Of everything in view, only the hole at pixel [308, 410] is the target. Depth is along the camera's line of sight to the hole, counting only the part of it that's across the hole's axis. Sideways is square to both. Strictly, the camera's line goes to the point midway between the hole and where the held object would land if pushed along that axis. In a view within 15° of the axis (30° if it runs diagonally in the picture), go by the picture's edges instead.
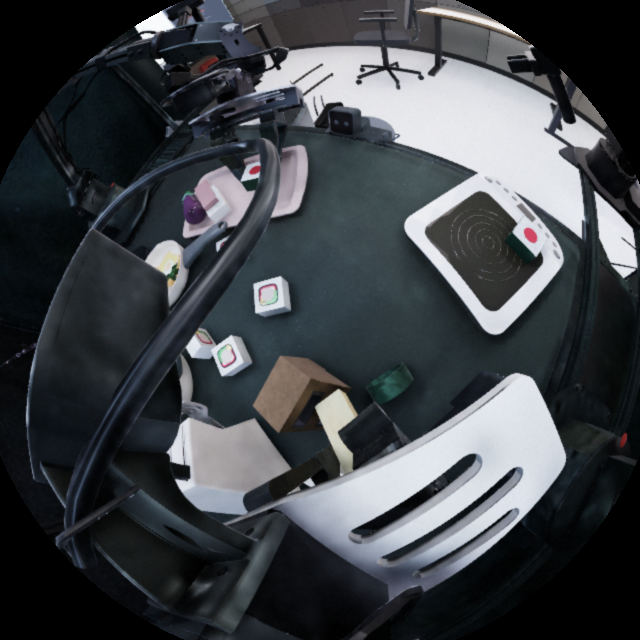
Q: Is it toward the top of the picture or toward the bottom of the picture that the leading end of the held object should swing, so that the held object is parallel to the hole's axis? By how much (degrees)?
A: 23° down
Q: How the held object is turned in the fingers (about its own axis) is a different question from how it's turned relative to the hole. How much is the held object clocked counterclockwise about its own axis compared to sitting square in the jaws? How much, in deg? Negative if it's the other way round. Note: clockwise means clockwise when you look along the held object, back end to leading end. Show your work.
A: Across its leading end, its midline runs from [317, 408] to [342, 390]
Square in the fingers, that would run from [317, 408] to [341, 390]
So it's rolled about 0°
Answer: 0
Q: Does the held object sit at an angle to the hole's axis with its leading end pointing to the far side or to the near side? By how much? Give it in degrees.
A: 8° to the far side
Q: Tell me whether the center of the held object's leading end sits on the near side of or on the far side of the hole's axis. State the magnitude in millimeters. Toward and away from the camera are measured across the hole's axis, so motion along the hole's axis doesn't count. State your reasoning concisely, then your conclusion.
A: Leading end at [329, 399], hole at [308, 410]
Gap along the axis ≈ 7.8 mm
Pushed straight in, it lands at [322, 394]
Its miss has a component of 0.9 px to the far side
Scale that way ≈ 0.58 px/mm
Offset = 0.9 / 0.58 = 1.6 mm
Answer: 1.6 mm to the far side
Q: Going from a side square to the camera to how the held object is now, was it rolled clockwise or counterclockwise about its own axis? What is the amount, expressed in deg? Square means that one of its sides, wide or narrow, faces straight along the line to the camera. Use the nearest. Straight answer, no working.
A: 20° counterclockwise
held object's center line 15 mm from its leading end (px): [336, 413]
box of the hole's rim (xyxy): [294, 394, 322, 424]
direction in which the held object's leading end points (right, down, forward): [-0.34, -0.54, 0.77]
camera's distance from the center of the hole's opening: 19.8 cm
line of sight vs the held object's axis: 58°
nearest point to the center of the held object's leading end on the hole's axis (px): [315, 415]
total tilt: 24°
